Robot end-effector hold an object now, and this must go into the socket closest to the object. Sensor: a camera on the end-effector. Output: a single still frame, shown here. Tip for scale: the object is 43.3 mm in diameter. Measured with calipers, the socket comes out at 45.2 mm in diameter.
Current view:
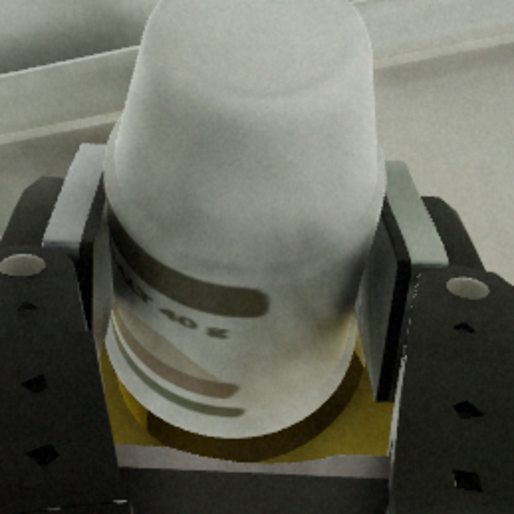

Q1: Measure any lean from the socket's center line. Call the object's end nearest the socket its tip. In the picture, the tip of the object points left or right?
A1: left

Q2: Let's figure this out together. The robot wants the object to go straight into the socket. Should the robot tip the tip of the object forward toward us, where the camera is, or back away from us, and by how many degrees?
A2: Forward toward us, 3 degrees.
